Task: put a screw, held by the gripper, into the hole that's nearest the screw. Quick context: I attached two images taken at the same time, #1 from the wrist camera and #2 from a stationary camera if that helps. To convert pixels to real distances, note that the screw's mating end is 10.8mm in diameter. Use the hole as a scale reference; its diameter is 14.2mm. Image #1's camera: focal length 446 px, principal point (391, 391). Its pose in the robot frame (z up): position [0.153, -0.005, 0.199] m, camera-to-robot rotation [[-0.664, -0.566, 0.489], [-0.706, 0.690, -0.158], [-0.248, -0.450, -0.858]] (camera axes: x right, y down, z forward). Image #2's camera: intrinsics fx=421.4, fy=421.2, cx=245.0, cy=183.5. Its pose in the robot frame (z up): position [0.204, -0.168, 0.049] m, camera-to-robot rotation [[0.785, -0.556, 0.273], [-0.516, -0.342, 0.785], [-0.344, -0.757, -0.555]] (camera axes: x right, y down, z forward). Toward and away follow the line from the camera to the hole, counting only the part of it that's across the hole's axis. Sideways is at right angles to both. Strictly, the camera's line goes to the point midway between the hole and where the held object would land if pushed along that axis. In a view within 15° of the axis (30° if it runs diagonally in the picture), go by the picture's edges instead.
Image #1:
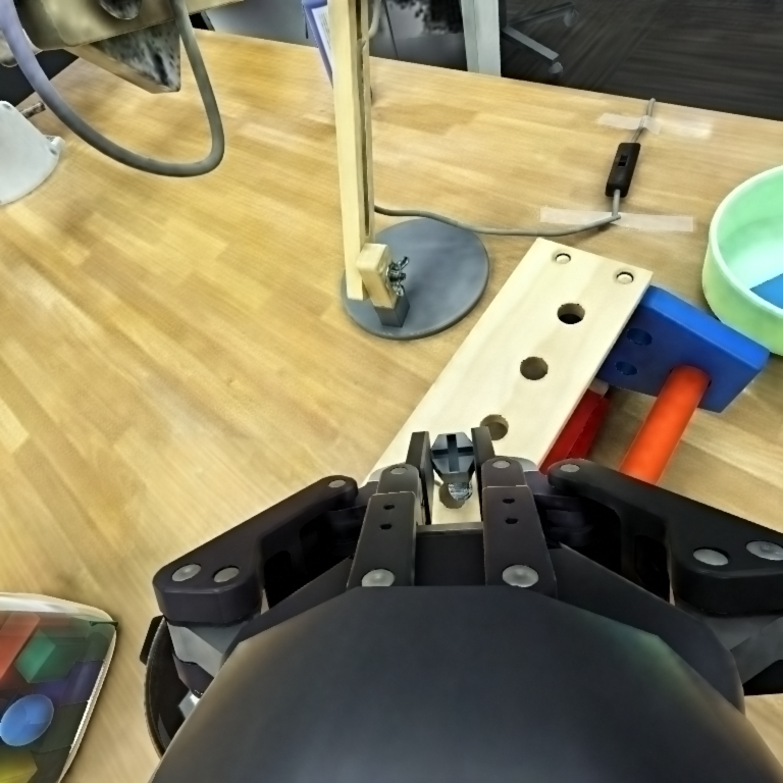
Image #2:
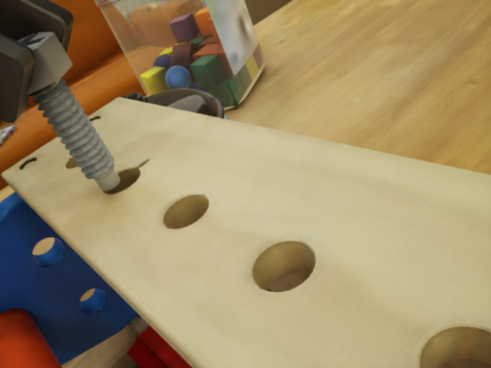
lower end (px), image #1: (462, 494)
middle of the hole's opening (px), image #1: (453, 493)
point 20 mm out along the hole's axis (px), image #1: (447, 482)
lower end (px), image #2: (111, 184)
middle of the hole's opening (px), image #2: (121, 180)
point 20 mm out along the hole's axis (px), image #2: (91, 134)
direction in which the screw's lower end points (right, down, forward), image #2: [0.29, 0.74, 0.61]
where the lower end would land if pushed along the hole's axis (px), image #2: (114, 188)
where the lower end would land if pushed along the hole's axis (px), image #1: (462, 495)

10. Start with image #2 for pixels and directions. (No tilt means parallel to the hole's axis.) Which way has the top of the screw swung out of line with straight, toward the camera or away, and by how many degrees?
Toward the camera, 4°

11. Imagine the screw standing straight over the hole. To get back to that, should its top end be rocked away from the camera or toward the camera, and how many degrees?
Away from the camera, 4 degrees.

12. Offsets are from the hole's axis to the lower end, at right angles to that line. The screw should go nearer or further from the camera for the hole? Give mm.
Further, 2.6 mm.

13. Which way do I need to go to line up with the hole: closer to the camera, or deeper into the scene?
Deeper into the scene.

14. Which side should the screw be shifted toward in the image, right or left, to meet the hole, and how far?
Right, 3.9 mm

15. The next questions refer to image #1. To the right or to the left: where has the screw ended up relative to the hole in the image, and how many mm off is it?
To the right, 3.7 mm

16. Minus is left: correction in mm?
-3.7 mm
